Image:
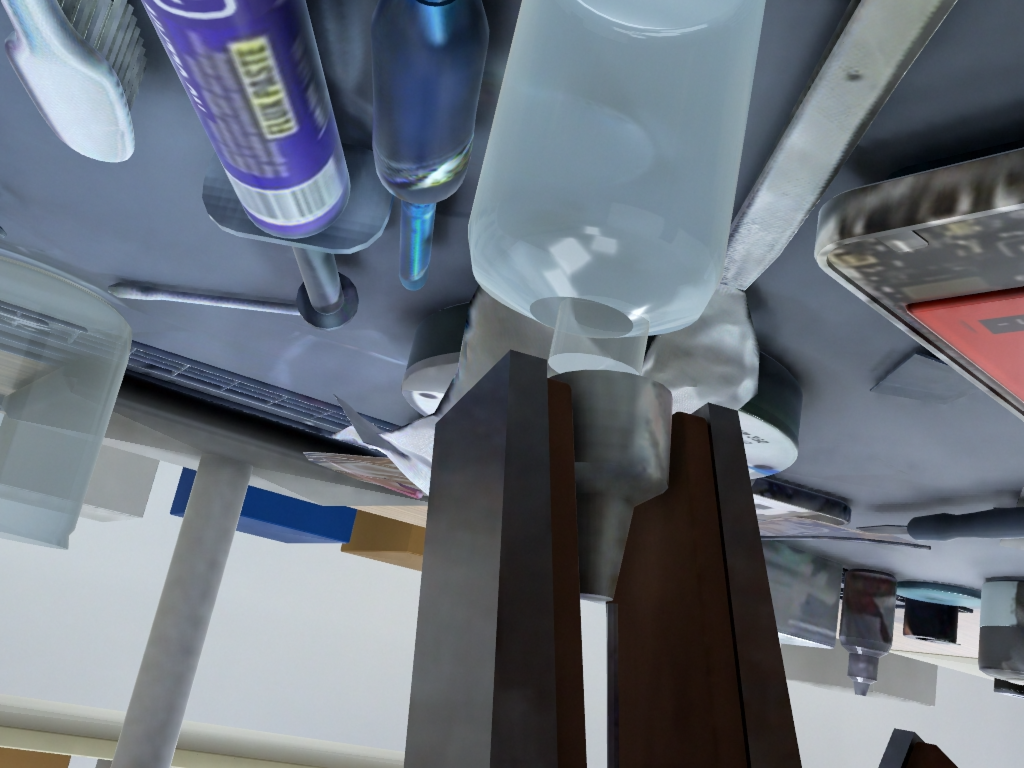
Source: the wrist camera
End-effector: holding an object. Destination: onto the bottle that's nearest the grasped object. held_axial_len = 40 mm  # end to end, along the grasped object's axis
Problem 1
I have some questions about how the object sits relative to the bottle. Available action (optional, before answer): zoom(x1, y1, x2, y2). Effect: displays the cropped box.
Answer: zoom(310, 258, 820, 768)
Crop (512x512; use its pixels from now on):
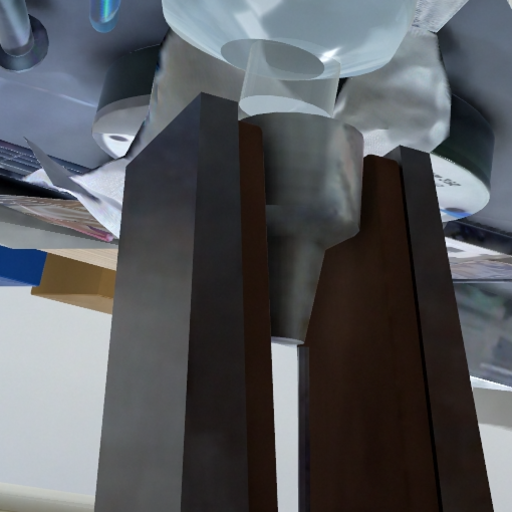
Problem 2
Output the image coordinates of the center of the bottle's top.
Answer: (285, 113)
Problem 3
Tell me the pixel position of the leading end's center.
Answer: (297, 136)
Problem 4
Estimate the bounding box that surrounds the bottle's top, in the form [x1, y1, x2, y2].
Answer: [239, 96, 331, 128]
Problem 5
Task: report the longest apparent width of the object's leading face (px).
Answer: 132 px
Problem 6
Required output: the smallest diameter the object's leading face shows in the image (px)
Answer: 45 px
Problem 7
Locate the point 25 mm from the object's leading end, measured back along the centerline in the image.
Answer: (276, 399)
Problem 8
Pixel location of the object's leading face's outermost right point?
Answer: (363, 142)
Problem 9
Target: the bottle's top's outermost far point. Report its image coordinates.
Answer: (283, 126)
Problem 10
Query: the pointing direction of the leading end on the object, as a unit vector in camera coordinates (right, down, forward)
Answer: [0.11, -0.93, 0.35]
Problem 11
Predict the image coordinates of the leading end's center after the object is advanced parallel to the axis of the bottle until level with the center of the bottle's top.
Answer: (303, 104)
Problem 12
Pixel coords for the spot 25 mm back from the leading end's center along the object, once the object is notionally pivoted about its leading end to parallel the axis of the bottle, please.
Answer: (252, 397)
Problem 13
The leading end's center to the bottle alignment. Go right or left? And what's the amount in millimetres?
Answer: left, 2 mm
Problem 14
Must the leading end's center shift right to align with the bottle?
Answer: no
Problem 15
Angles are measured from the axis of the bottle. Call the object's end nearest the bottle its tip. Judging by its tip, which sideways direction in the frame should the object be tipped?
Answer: Right
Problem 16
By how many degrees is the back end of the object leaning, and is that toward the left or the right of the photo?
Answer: 5°, toward the right.
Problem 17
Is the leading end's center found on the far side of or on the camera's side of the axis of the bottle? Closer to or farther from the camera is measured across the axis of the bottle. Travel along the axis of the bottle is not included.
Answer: camera's side
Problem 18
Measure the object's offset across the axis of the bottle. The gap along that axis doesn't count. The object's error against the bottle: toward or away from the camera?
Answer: Toward
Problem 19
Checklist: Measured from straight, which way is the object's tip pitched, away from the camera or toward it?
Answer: The tip is pitched 4° away from the camera.
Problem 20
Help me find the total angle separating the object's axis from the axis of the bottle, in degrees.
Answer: 6°
